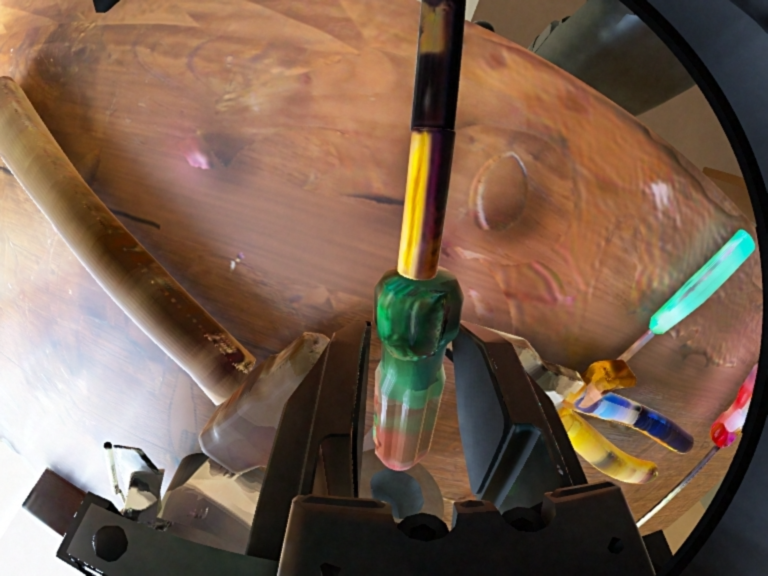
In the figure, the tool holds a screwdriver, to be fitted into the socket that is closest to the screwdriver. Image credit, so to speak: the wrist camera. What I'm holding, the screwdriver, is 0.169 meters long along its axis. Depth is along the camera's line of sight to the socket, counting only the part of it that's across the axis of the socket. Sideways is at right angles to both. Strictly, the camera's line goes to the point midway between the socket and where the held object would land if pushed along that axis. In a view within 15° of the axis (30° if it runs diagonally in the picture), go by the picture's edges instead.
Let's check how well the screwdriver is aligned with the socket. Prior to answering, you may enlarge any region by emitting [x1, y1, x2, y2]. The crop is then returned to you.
[330, 260, 630, 560]
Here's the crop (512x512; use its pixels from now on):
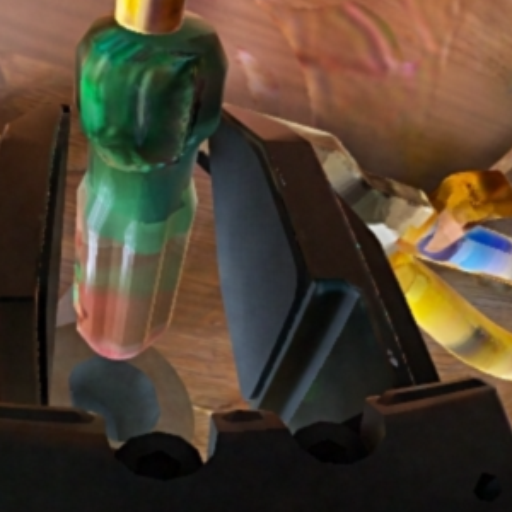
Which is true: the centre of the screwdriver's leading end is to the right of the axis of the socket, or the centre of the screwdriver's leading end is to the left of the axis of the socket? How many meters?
left, 0.0108 m
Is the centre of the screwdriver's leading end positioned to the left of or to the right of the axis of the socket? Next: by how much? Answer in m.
left, 0.0108 m
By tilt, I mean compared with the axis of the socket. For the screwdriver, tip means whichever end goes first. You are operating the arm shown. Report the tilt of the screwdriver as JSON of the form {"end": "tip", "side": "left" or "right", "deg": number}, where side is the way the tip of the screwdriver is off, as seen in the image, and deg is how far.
{"end": "tip", "side": "right", "deg": 18}
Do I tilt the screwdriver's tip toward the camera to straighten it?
Yes.
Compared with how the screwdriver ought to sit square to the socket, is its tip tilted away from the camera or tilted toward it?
Away from the camera
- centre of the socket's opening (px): (115, 396)
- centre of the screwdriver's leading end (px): (118, 334)
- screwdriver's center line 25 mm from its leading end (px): (128, 269)
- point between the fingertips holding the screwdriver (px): (145, 115)
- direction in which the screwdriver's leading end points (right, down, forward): [-0.05, 0.88, 0.48]
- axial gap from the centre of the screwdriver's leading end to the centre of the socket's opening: 0.0206 m
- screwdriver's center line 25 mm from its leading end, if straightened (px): (175, 272)
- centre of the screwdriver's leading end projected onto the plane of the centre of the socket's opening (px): (80, 375)
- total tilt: 25 degrees
